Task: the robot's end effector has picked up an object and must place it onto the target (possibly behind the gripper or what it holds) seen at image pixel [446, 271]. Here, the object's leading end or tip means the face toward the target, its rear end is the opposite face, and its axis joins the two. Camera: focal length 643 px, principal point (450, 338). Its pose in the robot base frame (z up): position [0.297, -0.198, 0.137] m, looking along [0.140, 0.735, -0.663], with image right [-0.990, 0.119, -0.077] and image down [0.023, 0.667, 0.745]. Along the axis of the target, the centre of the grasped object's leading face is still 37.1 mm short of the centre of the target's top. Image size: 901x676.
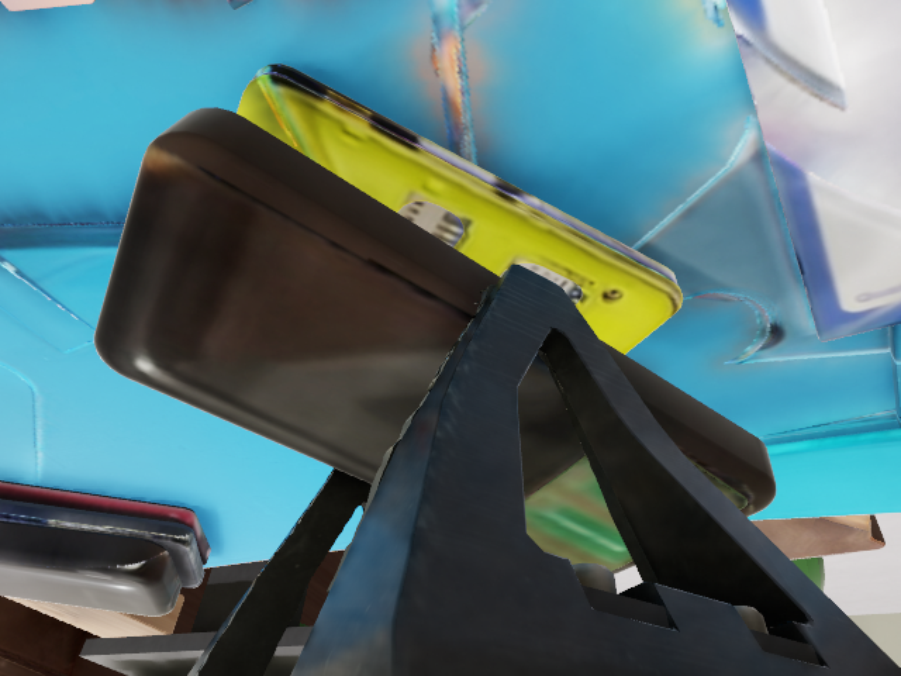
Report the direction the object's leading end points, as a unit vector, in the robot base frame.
[-0.06, 0.08, -0.99]

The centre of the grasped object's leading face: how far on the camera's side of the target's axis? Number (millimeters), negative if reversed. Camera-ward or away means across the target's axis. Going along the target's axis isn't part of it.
0.7

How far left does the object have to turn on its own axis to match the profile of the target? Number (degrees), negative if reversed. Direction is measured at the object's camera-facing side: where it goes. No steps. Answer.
4

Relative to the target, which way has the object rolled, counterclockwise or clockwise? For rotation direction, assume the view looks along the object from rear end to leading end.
Clockwise

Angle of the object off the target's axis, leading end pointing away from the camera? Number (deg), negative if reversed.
4

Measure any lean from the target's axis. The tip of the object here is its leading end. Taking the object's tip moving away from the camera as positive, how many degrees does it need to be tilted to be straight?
-4°

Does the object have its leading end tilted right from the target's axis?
Yes

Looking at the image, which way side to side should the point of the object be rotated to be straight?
Left

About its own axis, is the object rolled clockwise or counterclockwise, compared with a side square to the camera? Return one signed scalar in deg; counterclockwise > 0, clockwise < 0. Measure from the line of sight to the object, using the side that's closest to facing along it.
-25

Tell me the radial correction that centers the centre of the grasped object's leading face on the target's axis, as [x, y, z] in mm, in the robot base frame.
[2.7, 0.1, 0.0]
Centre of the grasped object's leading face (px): (444, 383)
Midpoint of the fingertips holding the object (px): (436, 388)
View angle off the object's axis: 49°
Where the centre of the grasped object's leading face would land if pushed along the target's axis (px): (456, 270)
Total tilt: 6°
